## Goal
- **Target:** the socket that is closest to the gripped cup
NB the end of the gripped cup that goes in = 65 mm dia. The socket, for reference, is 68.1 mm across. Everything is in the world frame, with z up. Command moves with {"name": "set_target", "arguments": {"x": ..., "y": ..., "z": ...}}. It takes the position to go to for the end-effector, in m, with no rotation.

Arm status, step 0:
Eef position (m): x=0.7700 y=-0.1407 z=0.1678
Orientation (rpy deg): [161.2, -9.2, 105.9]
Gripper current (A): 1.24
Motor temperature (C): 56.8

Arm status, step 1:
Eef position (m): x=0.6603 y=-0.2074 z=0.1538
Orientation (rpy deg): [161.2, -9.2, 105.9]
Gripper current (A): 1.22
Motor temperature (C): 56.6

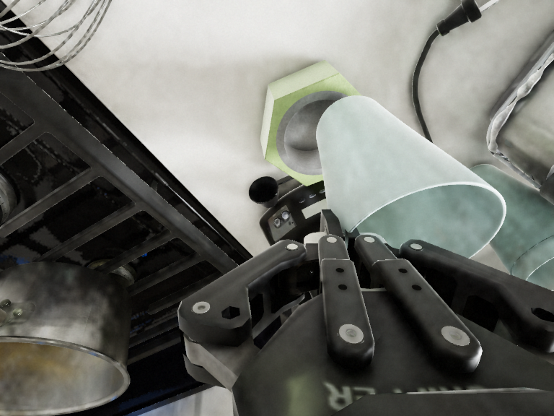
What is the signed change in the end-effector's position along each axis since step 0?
x=-0.1097 y=-0.0667 z=-0.0140
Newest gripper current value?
1.22 A
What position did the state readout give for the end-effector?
x=0.6603 y=-0.2074 z=0.1538
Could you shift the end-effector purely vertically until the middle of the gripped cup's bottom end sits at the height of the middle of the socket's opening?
{"name": "set_target", "arguments": {"x": 0.6603, "y": -0.2074, "z": 0.1427}}
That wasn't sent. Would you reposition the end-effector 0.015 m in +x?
{"name": "set_target", "arguments": {"x": 0.6753, "y": -0.2074, "z": 0.1538}}
